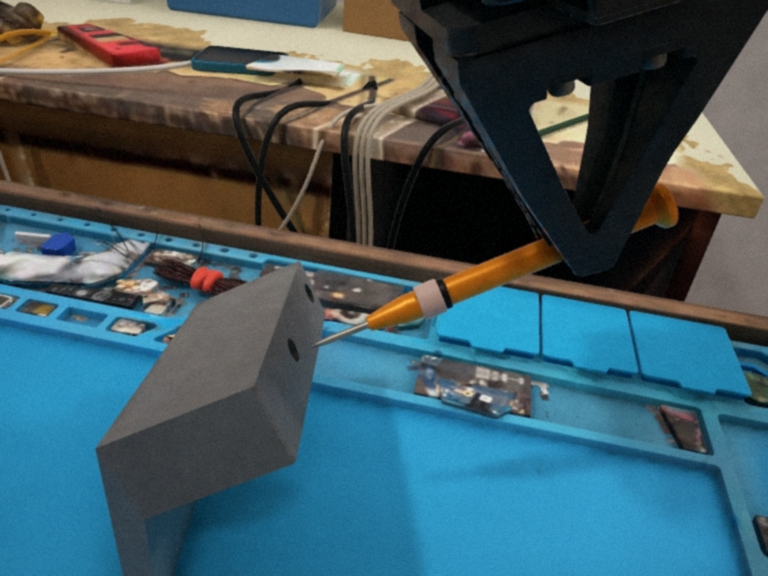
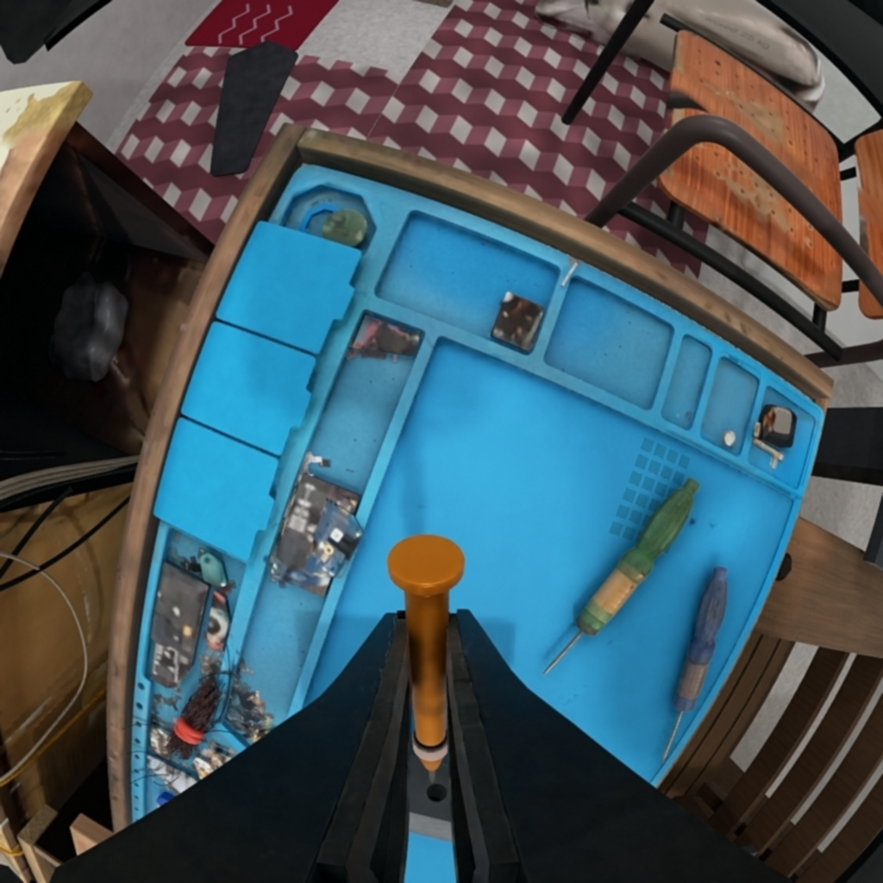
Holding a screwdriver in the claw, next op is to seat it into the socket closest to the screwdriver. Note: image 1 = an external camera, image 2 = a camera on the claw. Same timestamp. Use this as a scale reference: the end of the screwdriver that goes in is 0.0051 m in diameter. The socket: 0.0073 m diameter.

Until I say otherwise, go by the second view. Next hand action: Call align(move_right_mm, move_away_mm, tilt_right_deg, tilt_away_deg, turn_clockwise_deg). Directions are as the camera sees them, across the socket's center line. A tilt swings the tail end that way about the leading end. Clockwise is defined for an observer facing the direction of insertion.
align(2.6, -2.2, 5, -2, 0)
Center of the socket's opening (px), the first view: (293, 350)
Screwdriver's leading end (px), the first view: (312, 346)
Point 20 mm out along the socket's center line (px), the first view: (356, 325)
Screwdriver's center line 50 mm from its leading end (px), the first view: (469, 283)
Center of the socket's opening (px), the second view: (436, 792)
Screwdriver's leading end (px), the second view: (432, 782)
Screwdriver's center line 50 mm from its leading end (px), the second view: (430, 723)
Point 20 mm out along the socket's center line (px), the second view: (441, 777)
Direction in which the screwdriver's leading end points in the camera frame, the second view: [0.00, 0.89, 0.46]
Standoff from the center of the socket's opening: 4.7 mm
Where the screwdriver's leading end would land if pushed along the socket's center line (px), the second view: (431, 785)
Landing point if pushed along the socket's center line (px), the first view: (297, 352)
